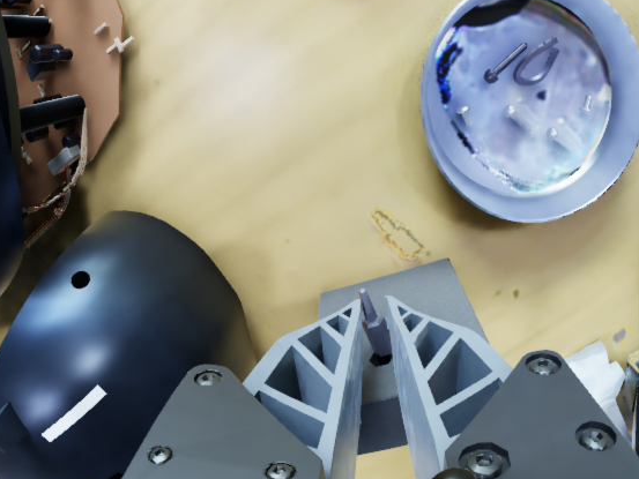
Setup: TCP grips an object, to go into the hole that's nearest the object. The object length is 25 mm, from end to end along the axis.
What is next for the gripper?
Shift the object 2 mm left and 2 mm toward the camera. Then push it straight in.

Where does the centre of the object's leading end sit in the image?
(385, 350)

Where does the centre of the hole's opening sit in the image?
(381, 357)

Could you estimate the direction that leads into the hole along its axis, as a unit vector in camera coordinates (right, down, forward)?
[0.27, 0.91, 0.32]

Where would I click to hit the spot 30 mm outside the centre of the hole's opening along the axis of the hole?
(351, 281)

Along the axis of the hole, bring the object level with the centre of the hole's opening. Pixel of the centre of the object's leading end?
(386, 351)
